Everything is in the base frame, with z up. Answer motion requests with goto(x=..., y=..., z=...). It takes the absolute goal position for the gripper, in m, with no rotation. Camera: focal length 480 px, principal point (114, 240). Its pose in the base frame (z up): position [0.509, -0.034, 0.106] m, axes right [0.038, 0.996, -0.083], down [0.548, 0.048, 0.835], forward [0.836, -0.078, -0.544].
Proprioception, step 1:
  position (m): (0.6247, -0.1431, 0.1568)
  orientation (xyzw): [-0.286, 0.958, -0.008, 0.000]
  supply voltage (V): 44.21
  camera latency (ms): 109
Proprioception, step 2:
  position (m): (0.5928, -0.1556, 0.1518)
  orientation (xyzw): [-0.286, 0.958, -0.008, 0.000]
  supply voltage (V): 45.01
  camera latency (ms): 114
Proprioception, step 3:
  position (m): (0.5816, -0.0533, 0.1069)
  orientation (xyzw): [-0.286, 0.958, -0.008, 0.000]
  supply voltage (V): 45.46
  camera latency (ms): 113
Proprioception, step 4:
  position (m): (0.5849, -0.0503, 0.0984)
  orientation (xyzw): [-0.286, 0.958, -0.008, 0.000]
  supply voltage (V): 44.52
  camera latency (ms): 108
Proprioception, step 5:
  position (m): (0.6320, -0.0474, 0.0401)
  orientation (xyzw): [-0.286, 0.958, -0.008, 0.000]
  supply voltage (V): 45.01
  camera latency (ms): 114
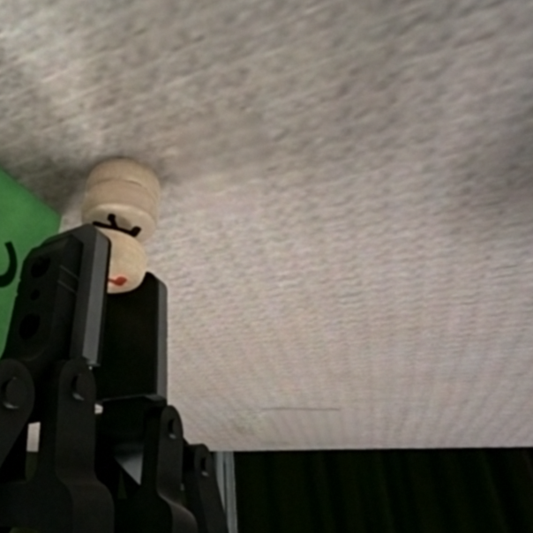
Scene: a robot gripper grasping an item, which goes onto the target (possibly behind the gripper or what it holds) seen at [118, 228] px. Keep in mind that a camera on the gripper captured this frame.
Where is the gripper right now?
(0.6320, -0.0474, 0.0401)
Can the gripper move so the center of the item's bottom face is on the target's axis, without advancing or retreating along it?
goto(x=0.6323, y=-0.0446, z=0.0401)
